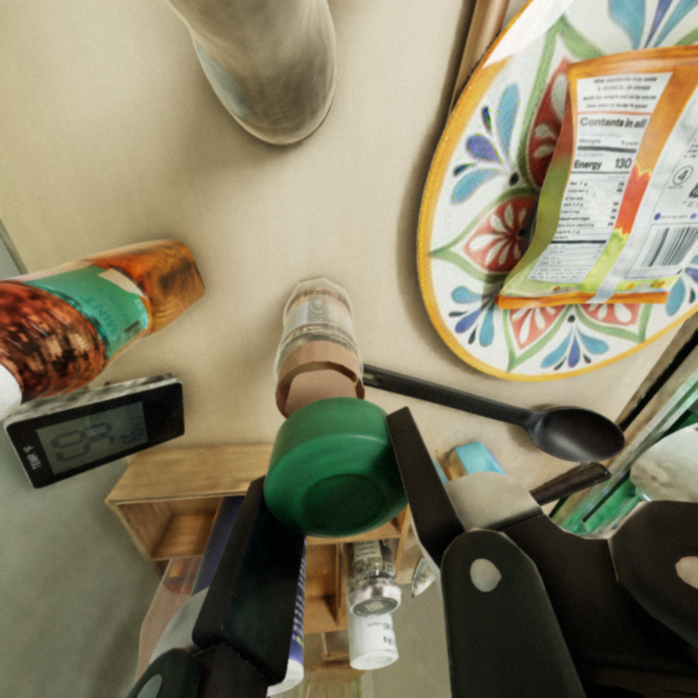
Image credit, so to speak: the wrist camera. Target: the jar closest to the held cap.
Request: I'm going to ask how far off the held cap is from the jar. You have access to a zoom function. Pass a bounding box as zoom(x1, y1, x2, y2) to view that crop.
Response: zoom(230, 350, 440, 560)
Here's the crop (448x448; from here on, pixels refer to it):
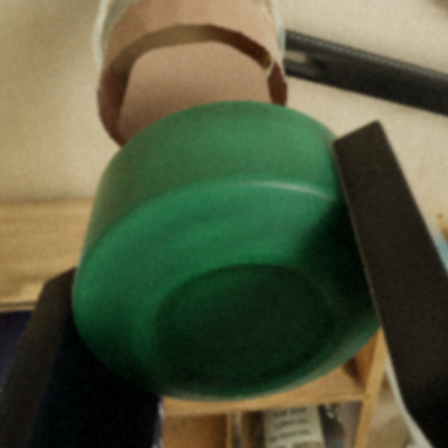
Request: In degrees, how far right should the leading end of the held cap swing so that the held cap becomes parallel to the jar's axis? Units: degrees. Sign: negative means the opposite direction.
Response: 0.4
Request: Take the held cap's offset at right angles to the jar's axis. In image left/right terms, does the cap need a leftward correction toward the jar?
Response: Yes
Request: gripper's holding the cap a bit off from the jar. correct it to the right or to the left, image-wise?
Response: to the left
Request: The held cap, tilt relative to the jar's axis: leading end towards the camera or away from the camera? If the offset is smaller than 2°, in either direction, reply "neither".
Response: Away
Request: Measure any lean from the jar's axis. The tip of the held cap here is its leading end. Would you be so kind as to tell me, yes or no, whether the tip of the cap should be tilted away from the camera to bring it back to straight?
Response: No
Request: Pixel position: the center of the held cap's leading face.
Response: (230, 209)
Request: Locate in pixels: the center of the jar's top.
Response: (195, 108)
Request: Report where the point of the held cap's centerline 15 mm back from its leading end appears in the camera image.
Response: (239, 298)
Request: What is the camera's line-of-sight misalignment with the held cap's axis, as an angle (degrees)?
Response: 46.0°
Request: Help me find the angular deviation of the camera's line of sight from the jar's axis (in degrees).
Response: 40.2°
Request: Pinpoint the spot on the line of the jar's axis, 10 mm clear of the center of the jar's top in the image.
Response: (196, 146)
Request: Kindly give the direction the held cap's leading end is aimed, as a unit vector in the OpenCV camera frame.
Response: [-0.11, -0.44, 0.89]
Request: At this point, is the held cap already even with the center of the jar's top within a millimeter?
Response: No
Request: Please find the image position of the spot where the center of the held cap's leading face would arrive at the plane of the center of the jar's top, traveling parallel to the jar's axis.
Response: (222, 105)
